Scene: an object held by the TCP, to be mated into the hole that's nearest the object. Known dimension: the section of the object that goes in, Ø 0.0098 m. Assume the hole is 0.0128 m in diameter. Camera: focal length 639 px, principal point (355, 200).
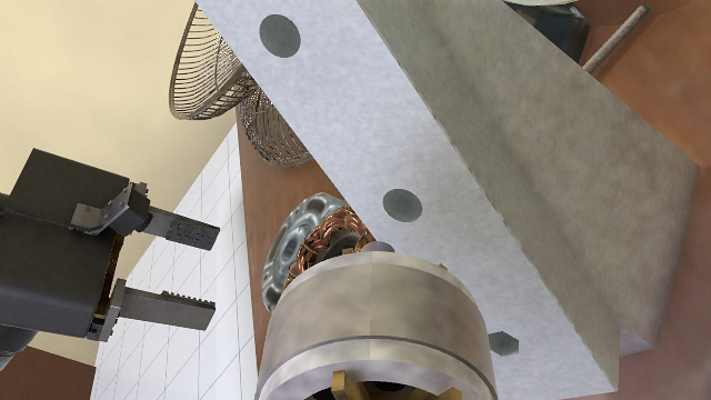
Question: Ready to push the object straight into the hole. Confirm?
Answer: Not yet. Tilt the object's rear end 17 degrees to the left and 6 degrees further from the camera, pivoting on its leading end. Move the object 3 mm further from the camera. Then guide it straight in.
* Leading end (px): (377, 254)
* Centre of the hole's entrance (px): (402, 205)
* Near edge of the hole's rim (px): (409, 191)
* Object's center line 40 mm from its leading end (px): (376, 371)
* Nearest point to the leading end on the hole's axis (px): (375, 261)
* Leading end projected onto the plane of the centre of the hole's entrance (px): (404, 199)
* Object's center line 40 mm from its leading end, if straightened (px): (323, 364)
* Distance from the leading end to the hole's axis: 3 mm
